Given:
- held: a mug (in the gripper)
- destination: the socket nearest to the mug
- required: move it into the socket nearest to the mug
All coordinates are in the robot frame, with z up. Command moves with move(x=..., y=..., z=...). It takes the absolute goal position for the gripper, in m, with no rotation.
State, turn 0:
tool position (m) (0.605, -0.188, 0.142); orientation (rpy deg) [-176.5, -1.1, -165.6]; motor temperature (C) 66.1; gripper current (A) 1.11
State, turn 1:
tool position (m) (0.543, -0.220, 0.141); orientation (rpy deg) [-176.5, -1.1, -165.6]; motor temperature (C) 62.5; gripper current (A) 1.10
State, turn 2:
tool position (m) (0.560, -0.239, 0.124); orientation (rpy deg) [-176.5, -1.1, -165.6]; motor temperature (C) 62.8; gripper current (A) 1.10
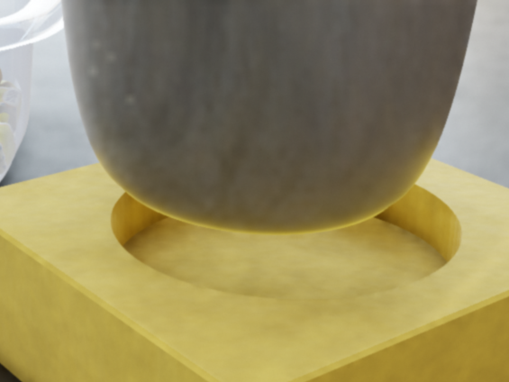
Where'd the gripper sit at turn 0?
(0.605, -0.188, 0.142)
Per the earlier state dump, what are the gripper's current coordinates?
(0.560, -0.239, 0.124)
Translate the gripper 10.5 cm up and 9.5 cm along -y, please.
move(x=0.560, y=-0.334, z=0.229)
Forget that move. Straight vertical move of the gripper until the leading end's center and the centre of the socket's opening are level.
move(x=0.560, y=-0.239, z=0.112)
